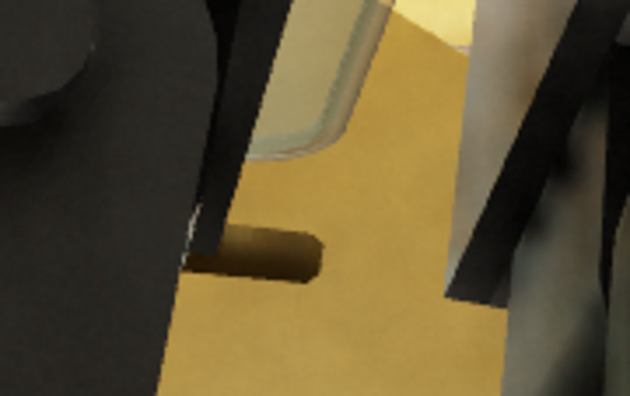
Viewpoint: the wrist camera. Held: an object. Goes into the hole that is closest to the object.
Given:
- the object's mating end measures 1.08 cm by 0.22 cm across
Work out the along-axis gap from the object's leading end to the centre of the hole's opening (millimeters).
15.6 mm
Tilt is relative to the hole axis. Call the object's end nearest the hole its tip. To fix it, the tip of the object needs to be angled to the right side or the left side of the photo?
It needs to be angled to the right side.
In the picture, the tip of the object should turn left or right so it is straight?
right
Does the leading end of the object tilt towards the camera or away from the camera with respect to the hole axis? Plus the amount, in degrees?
Away, 1°
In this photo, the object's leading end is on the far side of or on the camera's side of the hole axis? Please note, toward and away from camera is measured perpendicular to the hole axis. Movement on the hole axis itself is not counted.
Camera's side
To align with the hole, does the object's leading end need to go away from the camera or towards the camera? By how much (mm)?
Away, 1.6 mm
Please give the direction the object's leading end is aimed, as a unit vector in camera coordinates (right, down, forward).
[-0.12, 0.46, 0.88]
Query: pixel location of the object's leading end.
[236, 154]
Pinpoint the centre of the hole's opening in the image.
[224, 249]
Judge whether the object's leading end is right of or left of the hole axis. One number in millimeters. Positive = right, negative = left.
-0.2
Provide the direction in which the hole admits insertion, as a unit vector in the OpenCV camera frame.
[-0.05, 0.49, 0.87]
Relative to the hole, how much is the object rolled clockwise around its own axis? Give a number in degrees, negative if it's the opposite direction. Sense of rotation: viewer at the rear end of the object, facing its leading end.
-4
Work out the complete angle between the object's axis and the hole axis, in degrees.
4°
